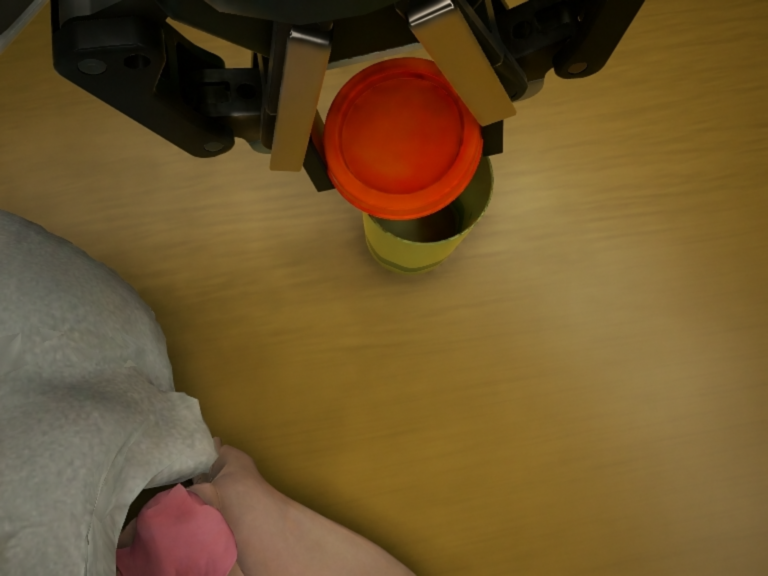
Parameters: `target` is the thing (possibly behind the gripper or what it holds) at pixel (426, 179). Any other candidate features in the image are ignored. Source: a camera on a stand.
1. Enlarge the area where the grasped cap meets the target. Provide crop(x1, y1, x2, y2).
crop(200, 0, 510, 310)
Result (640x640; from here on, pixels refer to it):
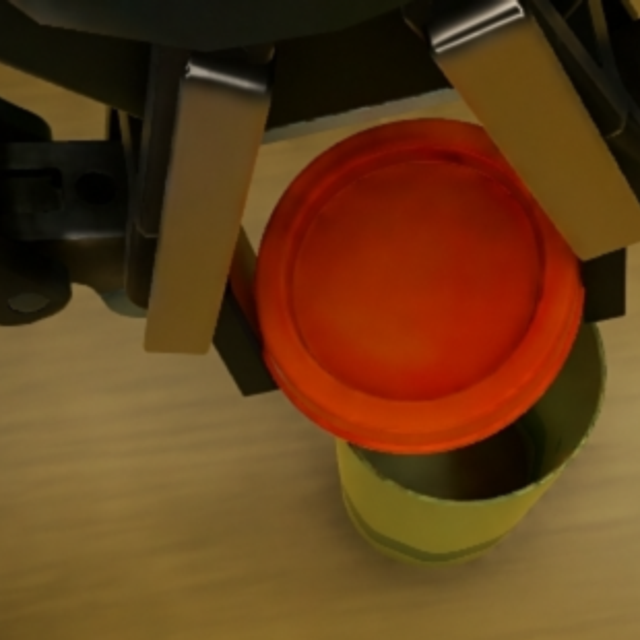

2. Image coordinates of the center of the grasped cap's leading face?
(420, 289)

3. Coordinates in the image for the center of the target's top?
(467, 370)

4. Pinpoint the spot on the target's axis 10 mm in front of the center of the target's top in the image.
(470, 343)

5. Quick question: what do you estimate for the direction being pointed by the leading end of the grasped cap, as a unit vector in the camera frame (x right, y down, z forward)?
[0.11, 0.18, 0.98]

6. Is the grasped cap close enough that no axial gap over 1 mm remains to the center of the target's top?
No

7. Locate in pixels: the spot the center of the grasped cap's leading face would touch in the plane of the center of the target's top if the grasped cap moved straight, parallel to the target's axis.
(419, 323)

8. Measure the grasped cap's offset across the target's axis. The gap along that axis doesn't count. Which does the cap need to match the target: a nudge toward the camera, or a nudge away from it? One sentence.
It needs a nudge toward the camera.

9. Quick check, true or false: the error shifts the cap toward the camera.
False

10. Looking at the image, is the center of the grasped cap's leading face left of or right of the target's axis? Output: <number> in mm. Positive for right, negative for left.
-8.2

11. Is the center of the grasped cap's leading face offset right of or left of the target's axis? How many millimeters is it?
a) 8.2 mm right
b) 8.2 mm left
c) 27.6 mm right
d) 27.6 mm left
b

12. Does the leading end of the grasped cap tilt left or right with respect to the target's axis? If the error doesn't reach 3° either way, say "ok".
Right

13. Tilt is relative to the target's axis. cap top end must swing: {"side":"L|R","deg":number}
{"side":"R","deg":5}

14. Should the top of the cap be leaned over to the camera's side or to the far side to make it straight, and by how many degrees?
To the far side, 6 degrees.

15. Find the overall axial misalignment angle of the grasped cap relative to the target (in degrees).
8°
